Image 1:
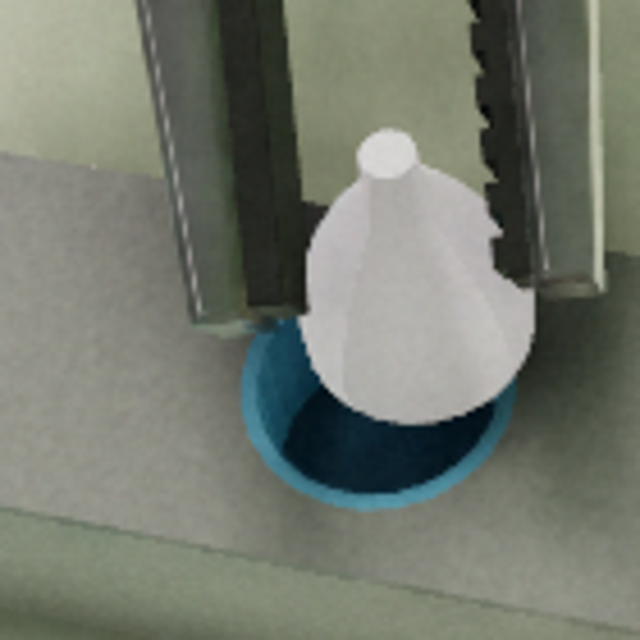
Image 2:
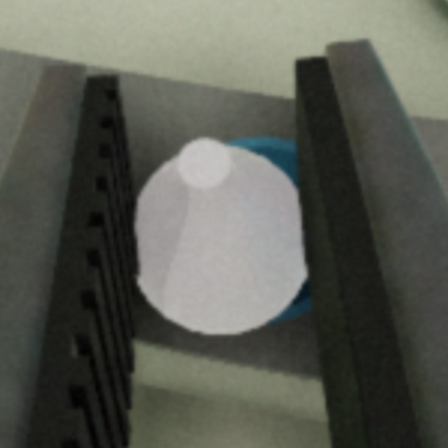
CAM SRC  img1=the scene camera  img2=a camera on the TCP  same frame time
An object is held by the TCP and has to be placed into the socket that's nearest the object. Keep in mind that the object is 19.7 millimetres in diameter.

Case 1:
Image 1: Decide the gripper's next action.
Tilt the object's upper end 4° nearer to the camera, pivoting on its lower end. Shift the object 4.6 mm to the left and 3.1 mm nearer to the camera. Then push it straight in.
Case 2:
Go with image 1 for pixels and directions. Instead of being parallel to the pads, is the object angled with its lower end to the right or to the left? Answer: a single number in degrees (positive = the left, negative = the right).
1
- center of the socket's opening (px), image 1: [377, 383]
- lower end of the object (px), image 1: [419, 325]
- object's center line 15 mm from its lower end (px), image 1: [401, 230]
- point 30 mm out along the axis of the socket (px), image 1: [336, 213]
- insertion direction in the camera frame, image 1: [0.21, 0.40, 0.89]
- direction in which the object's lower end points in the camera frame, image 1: [0.21, 0.46, 0.86]
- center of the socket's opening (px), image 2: [257, 226]
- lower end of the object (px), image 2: [222, 250]
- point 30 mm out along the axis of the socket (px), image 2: [246, 95]
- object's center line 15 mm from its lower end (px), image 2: [213, 205]
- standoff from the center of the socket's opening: 2.8 mm
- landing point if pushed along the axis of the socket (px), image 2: [224, 259]
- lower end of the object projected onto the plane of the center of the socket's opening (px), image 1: [423, 340]
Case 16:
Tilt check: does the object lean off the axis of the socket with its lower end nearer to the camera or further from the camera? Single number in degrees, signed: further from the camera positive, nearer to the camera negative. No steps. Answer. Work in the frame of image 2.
4
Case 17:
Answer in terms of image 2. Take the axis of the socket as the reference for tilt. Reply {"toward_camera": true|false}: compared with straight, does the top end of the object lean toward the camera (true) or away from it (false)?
{"toward_camera": true}
